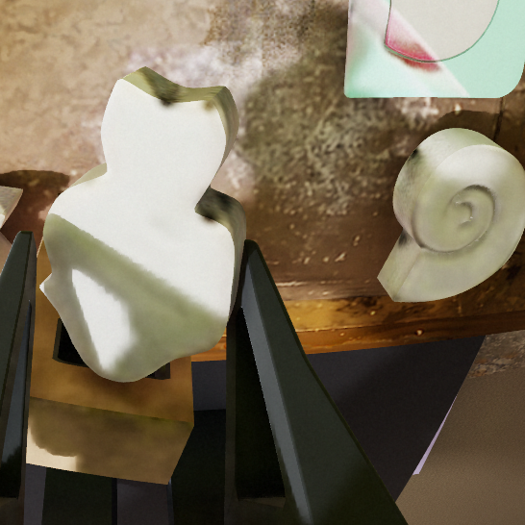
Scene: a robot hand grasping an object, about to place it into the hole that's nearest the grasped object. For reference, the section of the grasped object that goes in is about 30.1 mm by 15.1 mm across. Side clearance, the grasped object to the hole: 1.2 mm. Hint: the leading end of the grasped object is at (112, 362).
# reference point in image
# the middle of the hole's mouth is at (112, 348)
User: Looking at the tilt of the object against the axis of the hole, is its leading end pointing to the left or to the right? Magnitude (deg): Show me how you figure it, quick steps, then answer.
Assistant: Leading end at (112, 362)
50 mm back along its center line: (150, 214)
If it were straight, that would be at (148, 211)
The difference has a component of 2.8 px to the right
At about 4.4 px/mm, that's 2.8 / 4.4 = 0.6 mm
Its tail end leans asin(0.6 / 50) = 1° that way, so its leading end points to the left
Final answer: Left, 1°

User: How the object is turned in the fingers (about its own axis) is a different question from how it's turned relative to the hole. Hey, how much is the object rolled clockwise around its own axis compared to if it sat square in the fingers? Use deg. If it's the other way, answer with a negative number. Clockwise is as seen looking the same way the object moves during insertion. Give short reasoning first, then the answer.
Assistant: Across its leading end, its midline runs from (96, 354) to (128, 369)
Square in the fingers, that would run from (94, 360) to (129, 364)
So it's rolled about 26° clockwise
Final answer: 26

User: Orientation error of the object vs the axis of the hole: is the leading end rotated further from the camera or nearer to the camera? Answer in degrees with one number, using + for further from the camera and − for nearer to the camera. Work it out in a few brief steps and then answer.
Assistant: Leading end at (112, 362)
50 mm back along its center line: (150, 214)
If it were straight, that would be at (148, 211)
The difference has a component of 2.7 px nearer to the camera
At about 2.18 px/mm, that's 2.7 / 2.18 = 1.2 mm
Its tail end leans asin(1.2 / 50) = 1° that way, so its leading end points further from the camera
Final answer: 1

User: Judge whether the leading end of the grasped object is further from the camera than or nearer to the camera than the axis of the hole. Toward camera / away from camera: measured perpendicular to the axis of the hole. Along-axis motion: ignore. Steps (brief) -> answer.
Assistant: Leading end at (112, 362), hole at (112, 348)
Gap along the axis ≈ 4.0 mm
Pushed straight in, it lands at (109, 371)
Its miss has a component of 23.1 px nearer to the camera
Scale that way ≈ 2.41 px/mm
Offset = 23.1 / 2.41 = 9.6 mm
Final answer: Nearer

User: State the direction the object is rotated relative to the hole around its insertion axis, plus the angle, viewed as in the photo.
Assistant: clockwise, 21°

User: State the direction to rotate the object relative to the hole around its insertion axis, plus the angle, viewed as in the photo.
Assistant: counterclockwise, 21°
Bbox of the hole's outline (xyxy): [54, 319, 165, 378]
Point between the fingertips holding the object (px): (136, 244)
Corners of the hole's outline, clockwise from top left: (62, 319), (165, 337), (165, 378), (54, 359)
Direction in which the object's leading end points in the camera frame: [-0.22, 0.81, 0.55]
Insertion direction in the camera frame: [-0.21, 0.82, 0.53]
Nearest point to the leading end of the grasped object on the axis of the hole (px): (114, 338)
